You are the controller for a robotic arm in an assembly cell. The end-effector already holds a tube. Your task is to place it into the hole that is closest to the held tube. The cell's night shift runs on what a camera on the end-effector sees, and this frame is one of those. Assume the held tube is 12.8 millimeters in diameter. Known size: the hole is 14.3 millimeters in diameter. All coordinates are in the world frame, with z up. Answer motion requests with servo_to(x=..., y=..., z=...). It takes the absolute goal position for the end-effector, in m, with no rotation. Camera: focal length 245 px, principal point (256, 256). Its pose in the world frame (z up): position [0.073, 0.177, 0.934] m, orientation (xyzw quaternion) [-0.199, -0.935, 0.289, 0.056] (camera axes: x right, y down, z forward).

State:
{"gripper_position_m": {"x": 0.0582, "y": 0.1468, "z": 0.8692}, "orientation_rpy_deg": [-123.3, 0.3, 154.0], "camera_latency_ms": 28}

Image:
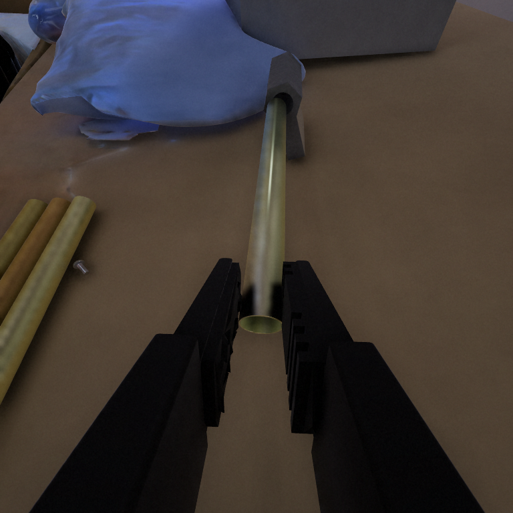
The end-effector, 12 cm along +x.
servo_to(x=0.1782, y=0.1468, z=0.8692)
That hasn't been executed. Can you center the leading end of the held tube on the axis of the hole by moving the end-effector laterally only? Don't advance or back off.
servo_to(x=0.0550, y=0.1486, z=0.8709)
